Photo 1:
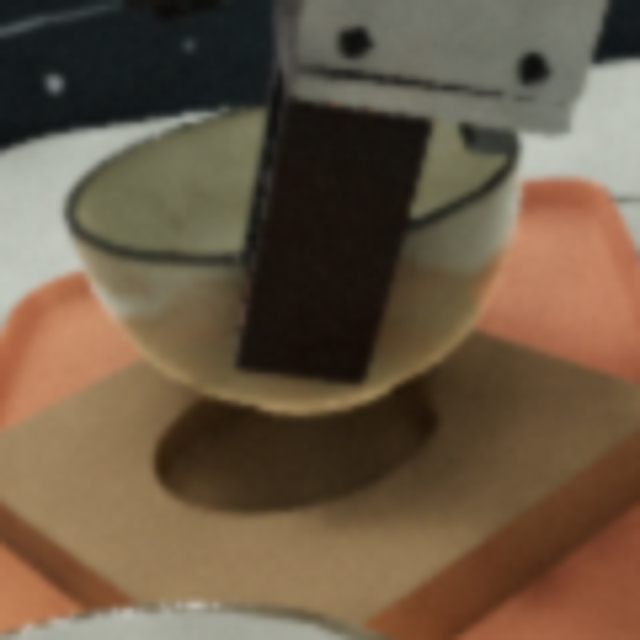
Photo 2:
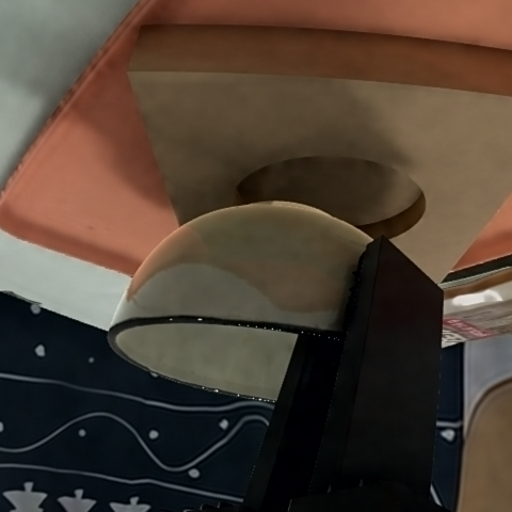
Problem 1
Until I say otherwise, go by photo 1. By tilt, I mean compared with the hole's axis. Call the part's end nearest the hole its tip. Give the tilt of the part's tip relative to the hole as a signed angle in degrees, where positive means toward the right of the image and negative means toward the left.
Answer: -4°
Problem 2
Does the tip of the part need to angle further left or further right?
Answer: Further right
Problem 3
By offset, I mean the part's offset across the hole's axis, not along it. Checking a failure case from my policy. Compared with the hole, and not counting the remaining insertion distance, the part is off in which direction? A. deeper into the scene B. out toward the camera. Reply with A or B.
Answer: A
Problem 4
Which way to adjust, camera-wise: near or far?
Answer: Near.
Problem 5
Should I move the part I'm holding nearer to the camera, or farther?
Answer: I should move it nearer.
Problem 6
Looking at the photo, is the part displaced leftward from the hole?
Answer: No
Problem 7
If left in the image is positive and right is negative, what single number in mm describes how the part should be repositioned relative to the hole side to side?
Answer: +10.2 mm
